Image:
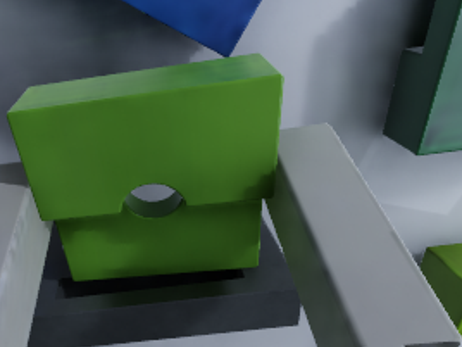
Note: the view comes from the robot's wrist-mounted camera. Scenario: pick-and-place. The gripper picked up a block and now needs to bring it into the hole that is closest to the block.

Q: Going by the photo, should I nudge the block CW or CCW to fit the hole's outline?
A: Nudge it 3° CCW.
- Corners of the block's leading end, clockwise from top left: x=77, y=262, x=252, y=247, x=258, y=267, x=72, y=281
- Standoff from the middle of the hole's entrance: 0.14 cm
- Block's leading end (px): x=162, y=264
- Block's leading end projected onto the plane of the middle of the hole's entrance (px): x=162, y=267
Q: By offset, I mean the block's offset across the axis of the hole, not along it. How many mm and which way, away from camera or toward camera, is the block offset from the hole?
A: 4.2 mm away from the camera.
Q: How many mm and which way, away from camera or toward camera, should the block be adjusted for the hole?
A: 4.2 mm toward the camera.
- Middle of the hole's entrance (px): x=146, y=278
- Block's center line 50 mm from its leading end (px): x=144, y=116
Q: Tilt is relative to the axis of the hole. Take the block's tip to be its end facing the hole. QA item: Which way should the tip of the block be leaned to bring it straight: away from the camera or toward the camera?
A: The tip should be leaned 2° toward the camera.
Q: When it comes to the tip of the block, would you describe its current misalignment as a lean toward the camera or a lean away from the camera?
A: Away
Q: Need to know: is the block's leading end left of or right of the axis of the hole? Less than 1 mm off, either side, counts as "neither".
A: Right
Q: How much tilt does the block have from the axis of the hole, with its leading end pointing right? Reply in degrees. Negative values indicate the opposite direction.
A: 0
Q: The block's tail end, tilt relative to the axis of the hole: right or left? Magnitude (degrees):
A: 0°
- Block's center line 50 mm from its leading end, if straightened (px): x=143, y=114
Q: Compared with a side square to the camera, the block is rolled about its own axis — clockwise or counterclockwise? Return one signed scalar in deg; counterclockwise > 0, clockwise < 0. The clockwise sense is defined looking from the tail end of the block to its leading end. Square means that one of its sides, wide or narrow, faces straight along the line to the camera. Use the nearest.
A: -3
